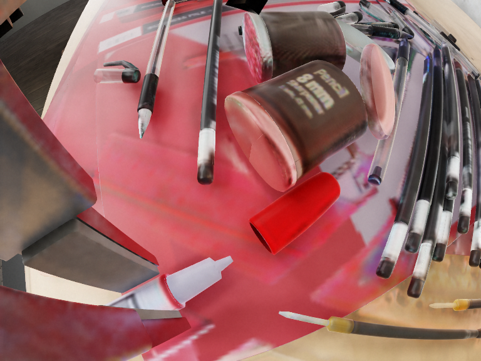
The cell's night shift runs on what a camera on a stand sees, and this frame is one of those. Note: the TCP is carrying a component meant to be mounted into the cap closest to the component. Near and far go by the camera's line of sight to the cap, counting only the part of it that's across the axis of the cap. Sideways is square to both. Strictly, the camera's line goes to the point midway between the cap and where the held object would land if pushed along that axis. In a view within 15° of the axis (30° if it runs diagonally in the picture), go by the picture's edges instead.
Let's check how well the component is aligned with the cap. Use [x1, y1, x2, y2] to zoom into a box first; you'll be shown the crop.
[140, 191, 310, 361]
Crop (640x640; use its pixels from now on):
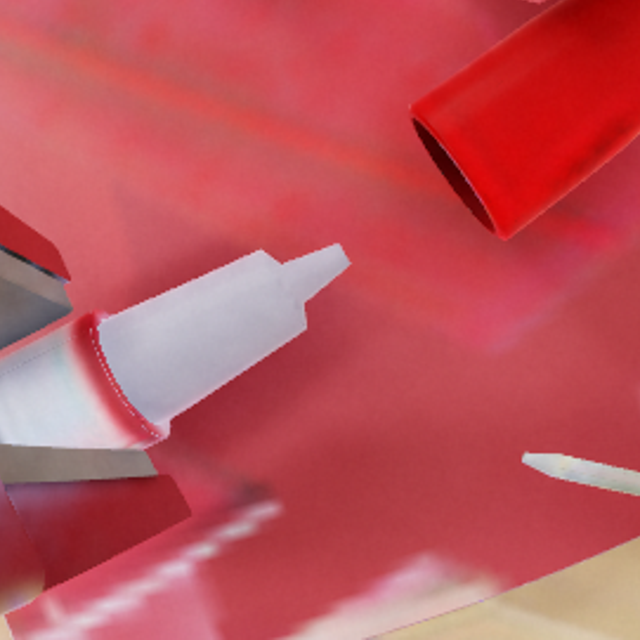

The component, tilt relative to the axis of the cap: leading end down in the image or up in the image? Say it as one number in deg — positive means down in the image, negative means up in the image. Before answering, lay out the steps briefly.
Leading end at (344, 253)
30 mm back along its center line: (83, 394)
If it were straight, that would be at (95, 412)
The difference has a component of 21.8 px up in the image
At about 10.05 px/mm, that's 21.8 / 10.05 = 2.2 mm
Its tail end leans asin(2.2 / 30) = 4° that way, so its leading end points down in the image
Answer: 4

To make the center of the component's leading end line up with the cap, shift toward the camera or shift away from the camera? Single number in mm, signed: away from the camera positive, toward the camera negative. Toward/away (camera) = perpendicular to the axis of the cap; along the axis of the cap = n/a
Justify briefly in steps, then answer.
Leading end at (344, 253), cap at (453, 175)
Gap along the axis ≈ 12.8 mm
Pushed straight in, it lands at (452, 179)
Its miss has a component of 2.2 px away from the camera
Scale that way ≈ 1.16 px/mm
Offset = 2.2 / 1.16 = 1.9 mm
Answer: -1.9
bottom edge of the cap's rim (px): (494, 233)
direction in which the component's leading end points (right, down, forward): [0.86, -0.48, 0.17]
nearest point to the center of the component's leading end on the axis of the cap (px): (342, 252)
